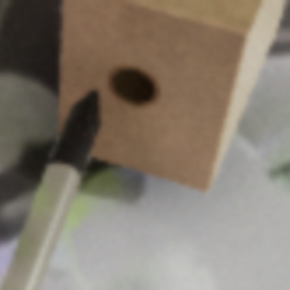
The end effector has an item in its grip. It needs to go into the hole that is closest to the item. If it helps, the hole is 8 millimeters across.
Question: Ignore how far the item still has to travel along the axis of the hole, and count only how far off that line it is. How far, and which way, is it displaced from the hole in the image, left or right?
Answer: 5.8 mm left
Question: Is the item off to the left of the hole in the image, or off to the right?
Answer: It's off to the left.
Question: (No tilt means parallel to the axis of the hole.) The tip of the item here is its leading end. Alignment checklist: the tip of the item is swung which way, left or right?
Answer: left
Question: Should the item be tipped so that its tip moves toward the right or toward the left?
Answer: Its tip should move toward the right.
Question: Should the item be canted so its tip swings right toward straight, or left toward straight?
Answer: Right
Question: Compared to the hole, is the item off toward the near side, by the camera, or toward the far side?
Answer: Toward the near side, 2.6 mm.
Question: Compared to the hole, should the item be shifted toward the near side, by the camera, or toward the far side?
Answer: Toward the far side, 2.6 mm.
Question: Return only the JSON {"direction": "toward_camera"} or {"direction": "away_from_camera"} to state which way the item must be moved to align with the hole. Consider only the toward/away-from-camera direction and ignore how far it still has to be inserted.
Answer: {"direction": "away_from_camera"}
